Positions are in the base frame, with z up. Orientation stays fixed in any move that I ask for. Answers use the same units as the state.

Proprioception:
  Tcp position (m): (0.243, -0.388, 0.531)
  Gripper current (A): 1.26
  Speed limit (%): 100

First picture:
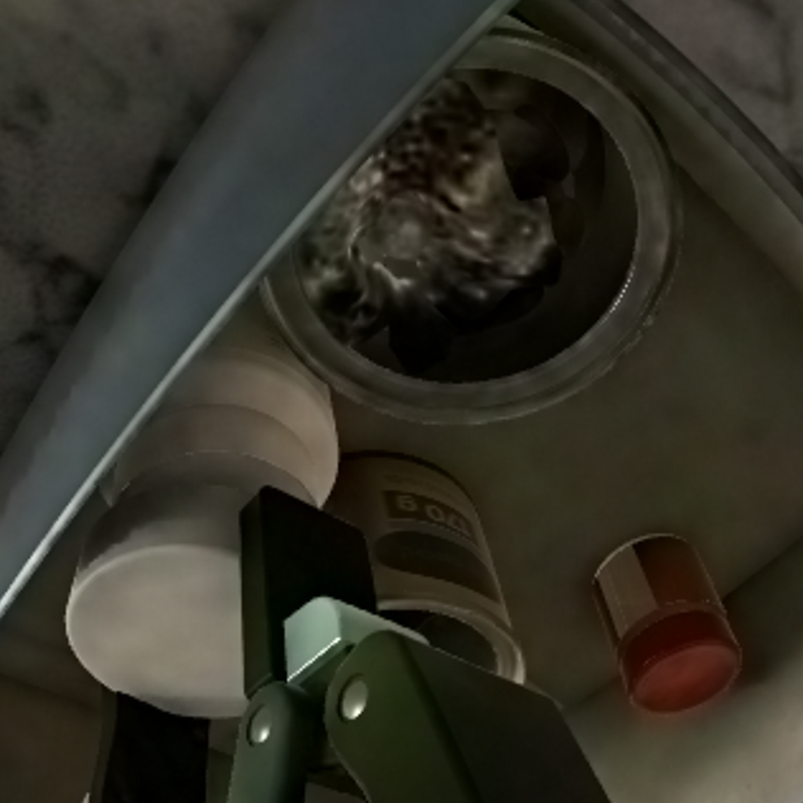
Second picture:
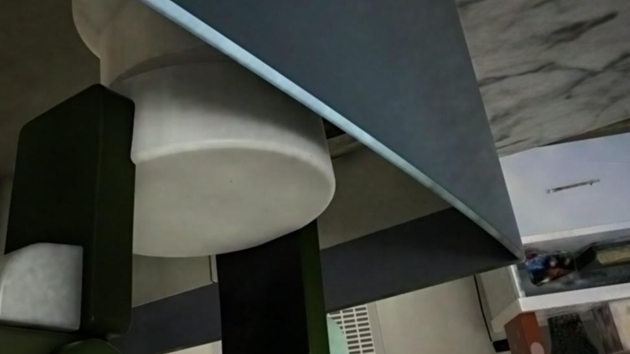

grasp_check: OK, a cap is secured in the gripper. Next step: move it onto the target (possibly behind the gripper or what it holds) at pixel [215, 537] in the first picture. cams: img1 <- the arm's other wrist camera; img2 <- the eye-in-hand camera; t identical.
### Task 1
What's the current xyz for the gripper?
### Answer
(0.243, -0.388, 0.531)
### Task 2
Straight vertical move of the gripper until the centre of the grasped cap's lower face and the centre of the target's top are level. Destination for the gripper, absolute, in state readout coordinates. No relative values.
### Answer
(0.243, -0.388, 0.523)
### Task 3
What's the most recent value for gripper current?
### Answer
1.26 A
